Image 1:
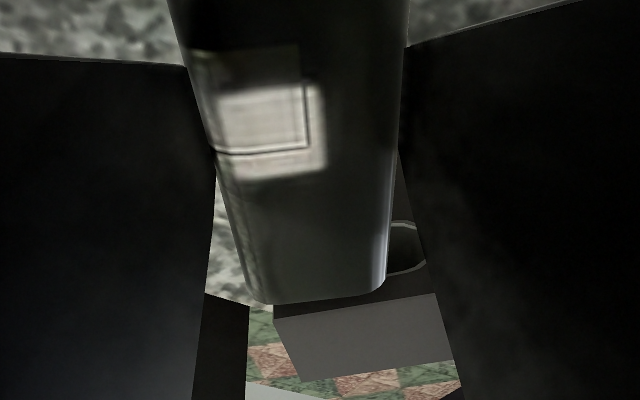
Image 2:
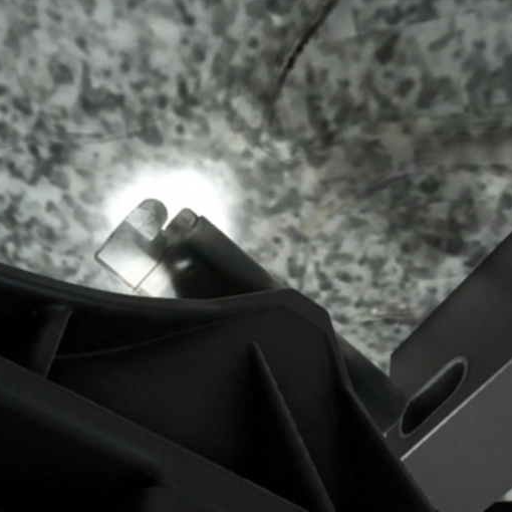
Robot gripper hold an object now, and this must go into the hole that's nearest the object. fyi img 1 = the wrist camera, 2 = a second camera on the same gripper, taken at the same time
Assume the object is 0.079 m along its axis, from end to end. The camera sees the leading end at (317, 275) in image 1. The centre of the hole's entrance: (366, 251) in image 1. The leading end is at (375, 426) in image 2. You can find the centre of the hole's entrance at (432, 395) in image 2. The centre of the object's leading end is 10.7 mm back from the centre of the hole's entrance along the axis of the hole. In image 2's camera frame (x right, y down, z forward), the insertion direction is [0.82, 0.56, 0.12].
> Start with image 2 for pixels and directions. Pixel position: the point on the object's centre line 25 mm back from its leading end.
(301, 365)

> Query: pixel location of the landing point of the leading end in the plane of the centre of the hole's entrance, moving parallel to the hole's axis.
(409, 449)

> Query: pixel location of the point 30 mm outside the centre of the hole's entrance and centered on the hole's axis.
(338, 332)

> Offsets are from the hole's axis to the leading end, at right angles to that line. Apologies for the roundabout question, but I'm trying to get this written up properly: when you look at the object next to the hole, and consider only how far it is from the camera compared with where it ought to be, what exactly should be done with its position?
Move it farther from the camera

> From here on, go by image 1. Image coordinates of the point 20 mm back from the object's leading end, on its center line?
(308, 191)

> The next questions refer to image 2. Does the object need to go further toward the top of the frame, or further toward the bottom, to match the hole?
Further toward the top

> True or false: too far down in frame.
True

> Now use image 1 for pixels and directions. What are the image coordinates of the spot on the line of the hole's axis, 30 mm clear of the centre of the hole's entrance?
(343, 135)

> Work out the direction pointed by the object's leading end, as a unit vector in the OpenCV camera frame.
[0.06, 0.72, 0.70]

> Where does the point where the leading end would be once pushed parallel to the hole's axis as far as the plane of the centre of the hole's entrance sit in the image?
(328, 308)

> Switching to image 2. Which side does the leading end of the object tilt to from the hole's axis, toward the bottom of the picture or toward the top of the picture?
down

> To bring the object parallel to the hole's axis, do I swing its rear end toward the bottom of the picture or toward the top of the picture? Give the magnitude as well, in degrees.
down, 6.1°

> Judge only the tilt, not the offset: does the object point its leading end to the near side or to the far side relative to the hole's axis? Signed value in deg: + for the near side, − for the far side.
-5.2

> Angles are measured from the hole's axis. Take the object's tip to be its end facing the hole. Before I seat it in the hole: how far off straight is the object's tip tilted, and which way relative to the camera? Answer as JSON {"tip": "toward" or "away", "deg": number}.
{"tip": "away", "deg": 5.2}

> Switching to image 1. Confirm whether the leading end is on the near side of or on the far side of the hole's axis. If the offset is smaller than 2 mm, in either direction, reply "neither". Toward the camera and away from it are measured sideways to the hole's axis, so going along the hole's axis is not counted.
near side

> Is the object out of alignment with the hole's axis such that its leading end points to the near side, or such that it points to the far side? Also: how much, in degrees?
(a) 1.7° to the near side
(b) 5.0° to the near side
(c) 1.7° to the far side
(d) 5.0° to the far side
c
